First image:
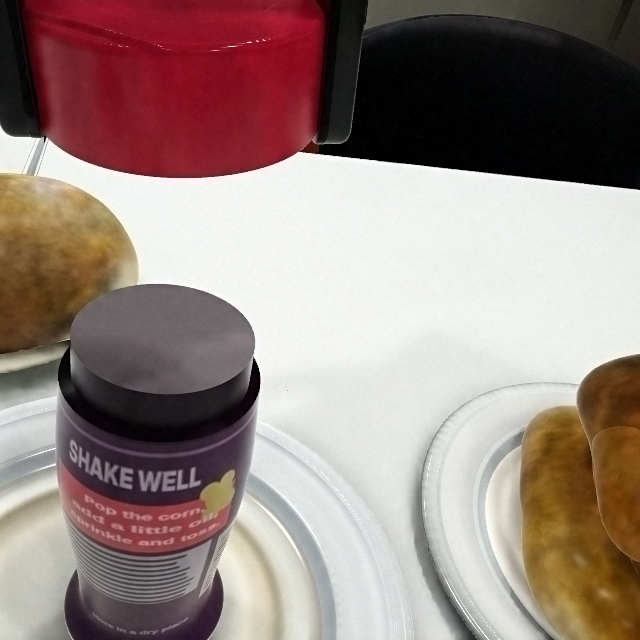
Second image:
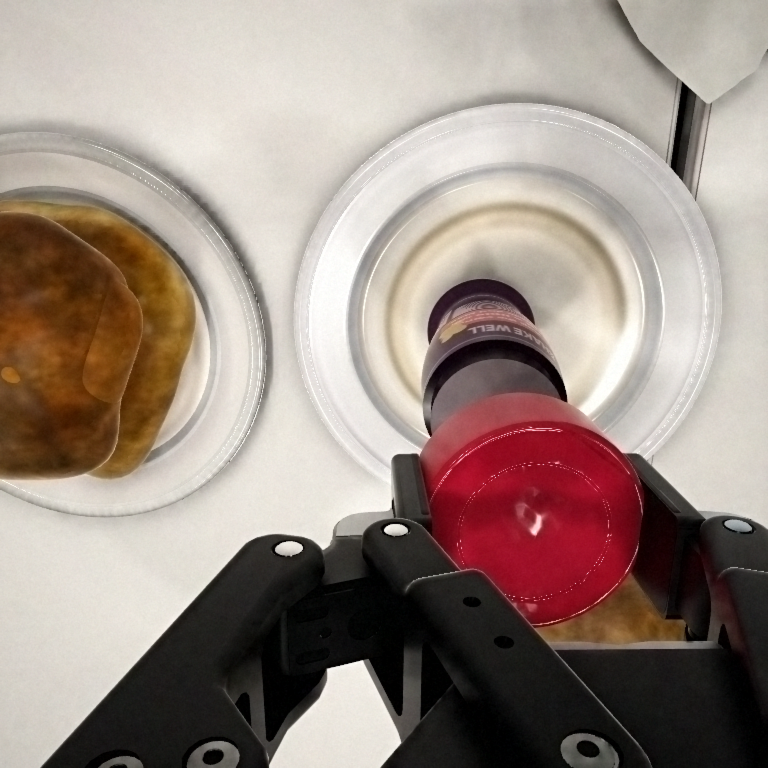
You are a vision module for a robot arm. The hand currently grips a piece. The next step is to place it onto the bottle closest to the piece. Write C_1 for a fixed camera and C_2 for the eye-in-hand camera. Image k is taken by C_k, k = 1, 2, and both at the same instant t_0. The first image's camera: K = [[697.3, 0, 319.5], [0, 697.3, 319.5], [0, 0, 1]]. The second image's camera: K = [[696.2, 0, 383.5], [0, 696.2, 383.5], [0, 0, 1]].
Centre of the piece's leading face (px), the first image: [183, 114]
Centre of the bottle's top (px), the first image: [165, 333]
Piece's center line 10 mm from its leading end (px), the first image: [181, 59]
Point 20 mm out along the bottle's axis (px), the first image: [170, 259]
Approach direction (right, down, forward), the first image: [-0.18, 0.81, 0.56]
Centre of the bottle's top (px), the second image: [496, 422]
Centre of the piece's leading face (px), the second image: [513, 489]
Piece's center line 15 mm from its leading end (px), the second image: [528, 519]
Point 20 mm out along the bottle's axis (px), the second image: [501, 449]
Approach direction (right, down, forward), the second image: [0.08, -0.34, 0.94]
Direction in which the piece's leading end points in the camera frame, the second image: [-0.03, -0.30, 0.95]
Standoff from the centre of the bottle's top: 54.5 mm
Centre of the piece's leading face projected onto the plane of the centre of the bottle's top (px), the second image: [497, 405]
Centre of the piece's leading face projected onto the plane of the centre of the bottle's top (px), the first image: [166, 348]

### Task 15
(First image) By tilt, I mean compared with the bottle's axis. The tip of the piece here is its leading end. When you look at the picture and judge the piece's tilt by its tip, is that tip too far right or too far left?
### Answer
The tip is too far right.

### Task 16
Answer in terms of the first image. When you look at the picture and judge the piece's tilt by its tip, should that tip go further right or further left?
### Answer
The tip should go further left.

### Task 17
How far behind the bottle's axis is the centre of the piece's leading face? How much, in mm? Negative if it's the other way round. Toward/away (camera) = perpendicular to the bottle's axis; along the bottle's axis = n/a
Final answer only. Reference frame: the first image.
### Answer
-5.6

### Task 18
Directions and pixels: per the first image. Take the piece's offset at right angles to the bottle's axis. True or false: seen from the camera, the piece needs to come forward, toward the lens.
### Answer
False

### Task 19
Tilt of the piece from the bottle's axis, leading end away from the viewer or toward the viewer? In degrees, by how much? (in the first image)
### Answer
3 degrees away

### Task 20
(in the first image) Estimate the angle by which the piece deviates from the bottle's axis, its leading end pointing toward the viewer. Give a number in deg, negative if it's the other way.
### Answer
-3

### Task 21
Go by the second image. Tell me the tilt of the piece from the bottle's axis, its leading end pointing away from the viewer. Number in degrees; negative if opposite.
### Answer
1

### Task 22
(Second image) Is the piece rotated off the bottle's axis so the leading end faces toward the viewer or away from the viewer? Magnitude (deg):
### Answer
1 degree away
